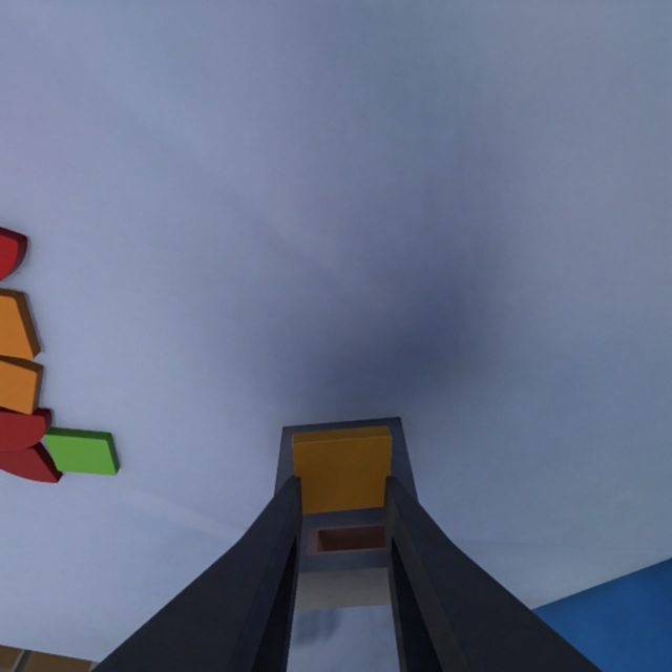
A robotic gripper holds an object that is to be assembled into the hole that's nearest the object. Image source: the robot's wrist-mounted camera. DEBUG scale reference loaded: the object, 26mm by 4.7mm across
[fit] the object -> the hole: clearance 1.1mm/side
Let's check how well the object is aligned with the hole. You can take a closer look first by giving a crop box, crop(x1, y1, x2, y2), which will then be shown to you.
crop(230, 390, 460, 620)
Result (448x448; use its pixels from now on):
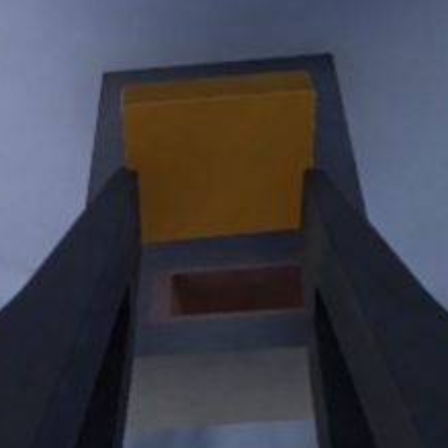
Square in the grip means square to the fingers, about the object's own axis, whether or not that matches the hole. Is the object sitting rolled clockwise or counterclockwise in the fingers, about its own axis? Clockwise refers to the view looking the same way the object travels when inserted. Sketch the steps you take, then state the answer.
Across its leading end, its midline runs from (133, 231) to (305, 214)
Square in the fingers, that would run from (134, 223) to (307, 222)
So it's rolled about 6° counterclockwise
Answer: counterclockwise
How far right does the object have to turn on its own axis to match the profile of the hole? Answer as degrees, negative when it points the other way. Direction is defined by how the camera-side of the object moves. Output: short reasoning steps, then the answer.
Across its leading end, its midline runs from (133, 231) to (305, 214)
Matched to the hole, that would run from (134, 224) to (306, 221)
So it's rolled about 5° right
Answer: -5
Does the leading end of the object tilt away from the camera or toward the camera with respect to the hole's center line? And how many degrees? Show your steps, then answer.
If it were straight, the object would be seen about 30° from end-on
It's seen about 40° from end-on
Its tail end leans 40 - 30 = 10° away from the camera, so its leading end points toward the camera
Answer: 10° toward
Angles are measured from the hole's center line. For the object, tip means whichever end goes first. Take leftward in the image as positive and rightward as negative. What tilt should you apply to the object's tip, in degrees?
-6°
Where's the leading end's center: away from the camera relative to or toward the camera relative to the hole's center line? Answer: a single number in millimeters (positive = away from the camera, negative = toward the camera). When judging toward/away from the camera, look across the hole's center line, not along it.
0.0
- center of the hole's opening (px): (254, 289)
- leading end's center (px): (220, 222)
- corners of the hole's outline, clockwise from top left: (171, 274), (335, 262), (342, 304), (170, 316)
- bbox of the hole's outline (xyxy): [170, 262, 342, 316]
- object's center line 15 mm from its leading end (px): (219, 148)
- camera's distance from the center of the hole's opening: 13.7 cm
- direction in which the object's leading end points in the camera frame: [0.02, 0.90, 0.43]
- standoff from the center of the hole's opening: 21.3 mm
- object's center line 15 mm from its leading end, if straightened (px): (210, 163)
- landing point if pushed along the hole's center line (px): (232, 292)
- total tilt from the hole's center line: 11°
